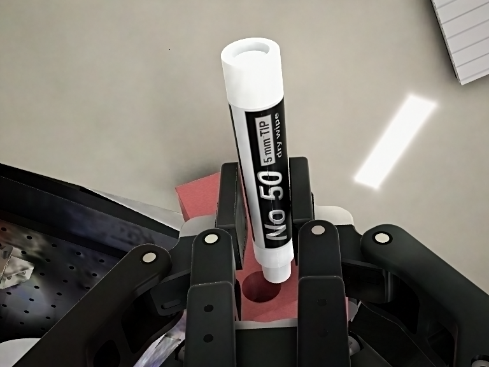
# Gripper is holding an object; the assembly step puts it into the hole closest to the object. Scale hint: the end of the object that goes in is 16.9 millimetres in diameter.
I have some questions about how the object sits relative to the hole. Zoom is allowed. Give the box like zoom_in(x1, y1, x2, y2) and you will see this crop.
zoom_in(210, 130, 400, 320)
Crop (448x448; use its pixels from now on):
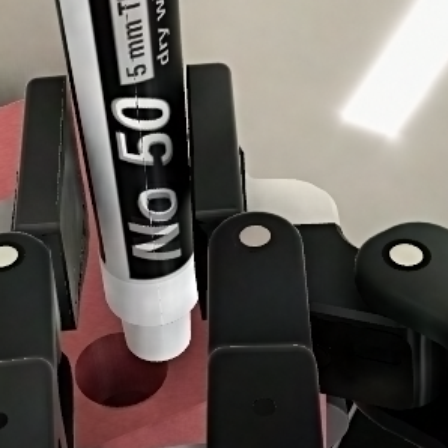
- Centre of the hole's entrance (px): (121, 368)
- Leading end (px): (158, 335)
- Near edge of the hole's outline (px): (126, 406)
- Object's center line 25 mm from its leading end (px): (146, 240)
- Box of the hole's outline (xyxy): [74, 332, 167, 407]
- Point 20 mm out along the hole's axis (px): (108, 298)
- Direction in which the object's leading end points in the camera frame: [0.12, 0.76, 0.64]
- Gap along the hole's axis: 11.5 mm
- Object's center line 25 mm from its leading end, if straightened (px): (144, 240)
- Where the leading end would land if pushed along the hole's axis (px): (163, 374)
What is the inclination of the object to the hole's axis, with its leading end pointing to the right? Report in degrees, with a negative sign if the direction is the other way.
-1
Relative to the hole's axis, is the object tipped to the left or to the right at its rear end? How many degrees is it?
1 degree right
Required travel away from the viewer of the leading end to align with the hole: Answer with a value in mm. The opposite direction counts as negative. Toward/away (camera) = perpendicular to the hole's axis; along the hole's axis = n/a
3.0
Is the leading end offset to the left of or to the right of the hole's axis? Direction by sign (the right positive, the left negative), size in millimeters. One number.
7.9
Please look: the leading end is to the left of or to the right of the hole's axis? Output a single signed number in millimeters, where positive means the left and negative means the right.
-7.9
